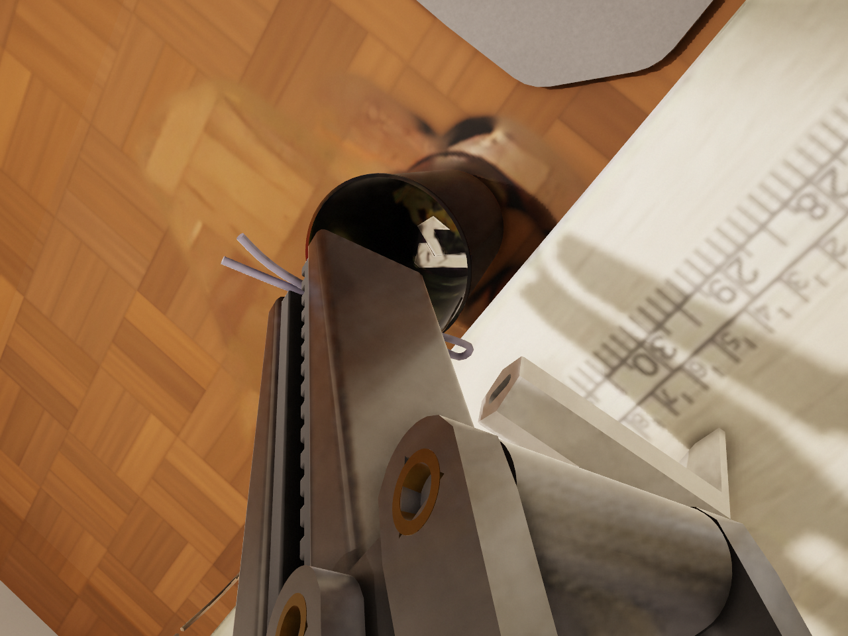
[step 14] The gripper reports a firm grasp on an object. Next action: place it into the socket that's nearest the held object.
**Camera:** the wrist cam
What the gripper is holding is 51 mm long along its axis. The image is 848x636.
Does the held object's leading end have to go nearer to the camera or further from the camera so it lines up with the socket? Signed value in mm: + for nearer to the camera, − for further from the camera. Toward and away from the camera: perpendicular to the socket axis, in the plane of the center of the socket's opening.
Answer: +1.0
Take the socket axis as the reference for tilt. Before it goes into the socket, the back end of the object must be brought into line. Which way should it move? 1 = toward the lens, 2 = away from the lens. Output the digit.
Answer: 2
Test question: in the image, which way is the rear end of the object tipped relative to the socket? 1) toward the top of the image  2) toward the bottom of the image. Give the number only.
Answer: 2
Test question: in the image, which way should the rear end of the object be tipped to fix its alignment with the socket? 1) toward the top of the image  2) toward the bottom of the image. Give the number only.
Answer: 1
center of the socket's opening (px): (499, 389)
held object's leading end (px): (471, 354)
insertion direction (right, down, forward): [0.82, 0.56, 0.11]
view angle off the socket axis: 75°
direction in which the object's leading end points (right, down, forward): [0.85, 0.35, 0.40]
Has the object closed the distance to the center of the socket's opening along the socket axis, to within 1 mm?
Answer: no
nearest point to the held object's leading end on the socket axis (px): (464, 365)
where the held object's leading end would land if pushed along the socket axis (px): (505, 377)
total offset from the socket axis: 2.7 mm
